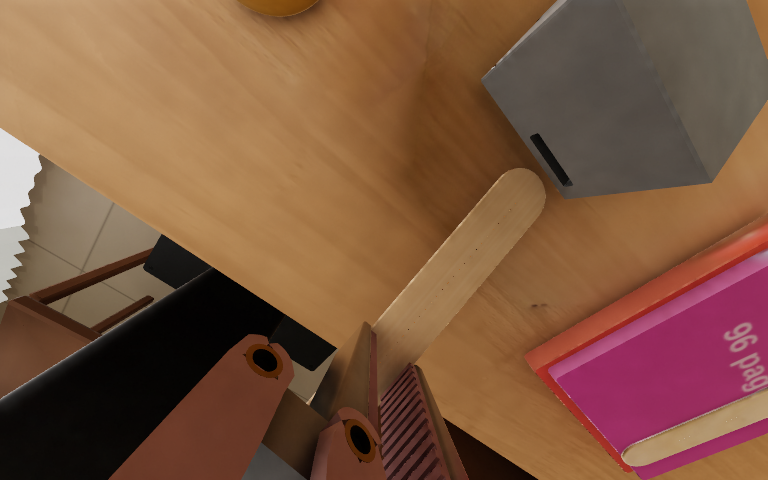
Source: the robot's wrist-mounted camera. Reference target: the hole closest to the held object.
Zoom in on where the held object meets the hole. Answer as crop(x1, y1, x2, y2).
crop(420, 80, 680, 340)
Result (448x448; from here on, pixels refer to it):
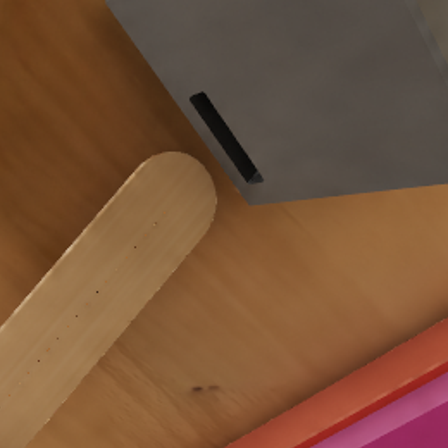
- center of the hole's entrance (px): x=227, y=140
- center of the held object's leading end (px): x=201, y=166
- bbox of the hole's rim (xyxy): [187, 90, 265, 184]
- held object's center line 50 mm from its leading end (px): x=78, y=310
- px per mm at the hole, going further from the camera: 3.4
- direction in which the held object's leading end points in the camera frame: [0.66, -0.75, 0.04]
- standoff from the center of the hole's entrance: 3 mm
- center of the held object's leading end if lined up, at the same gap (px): x=219, y=149
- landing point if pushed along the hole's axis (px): x=209, y=157
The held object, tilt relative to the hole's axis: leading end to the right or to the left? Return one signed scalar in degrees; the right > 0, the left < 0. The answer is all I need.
+1
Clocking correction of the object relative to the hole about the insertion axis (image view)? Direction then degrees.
CW 3 deg
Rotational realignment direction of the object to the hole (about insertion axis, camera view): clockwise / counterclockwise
clockwise
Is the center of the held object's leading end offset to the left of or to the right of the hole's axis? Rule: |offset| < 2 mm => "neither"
neither
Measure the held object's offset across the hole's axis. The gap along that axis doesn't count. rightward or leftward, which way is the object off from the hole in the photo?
leftward
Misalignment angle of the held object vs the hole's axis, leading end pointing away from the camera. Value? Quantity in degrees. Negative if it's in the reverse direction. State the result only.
-6
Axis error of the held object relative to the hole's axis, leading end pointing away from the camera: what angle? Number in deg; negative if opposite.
-6
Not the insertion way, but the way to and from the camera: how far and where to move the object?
8 mm closer to the camera
